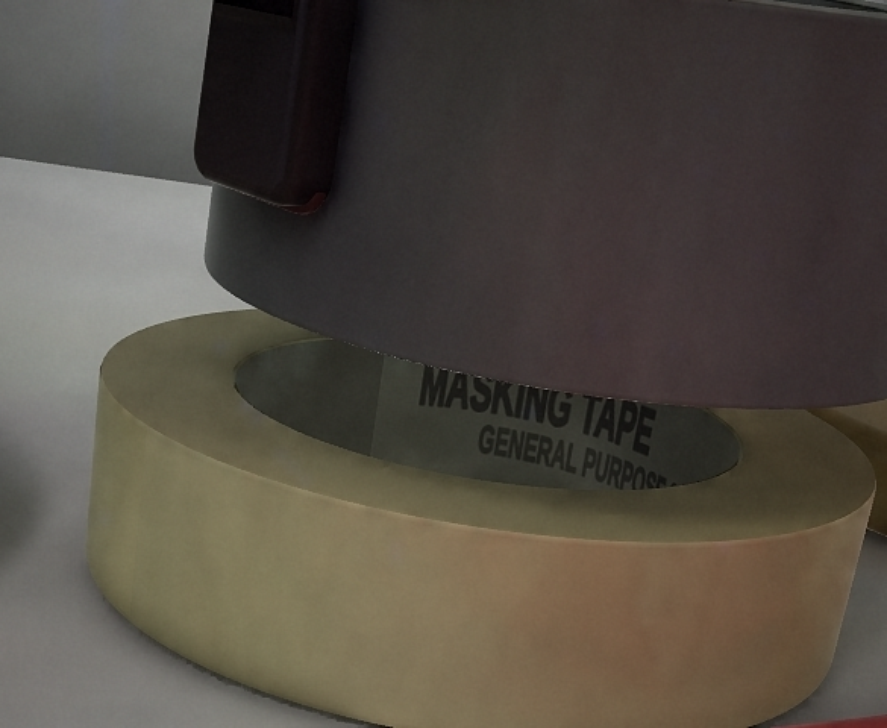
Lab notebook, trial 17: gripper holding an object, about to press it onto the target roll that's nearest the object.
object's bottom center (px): (563, 303)
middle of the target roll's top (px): (487, 401)
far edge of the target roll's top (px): (504, 320)
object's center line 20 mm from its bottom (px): (585, 165)
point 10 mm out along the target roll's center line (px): (497, 336)
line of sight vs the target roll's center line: 75 degrees
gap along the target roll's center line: 17.3 mm
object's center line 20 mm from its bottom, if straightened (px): (584, 165)
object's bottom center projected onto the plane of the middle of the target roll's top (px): (545, 418)
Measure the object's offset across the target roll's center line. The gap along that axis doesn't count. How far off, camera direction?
4.5 mm too close to the camera.
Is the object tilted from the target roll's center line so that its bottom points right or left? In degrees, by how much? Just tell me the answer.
0 degrees
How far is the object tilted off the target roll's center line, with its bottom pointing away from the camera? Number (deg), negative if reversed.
0
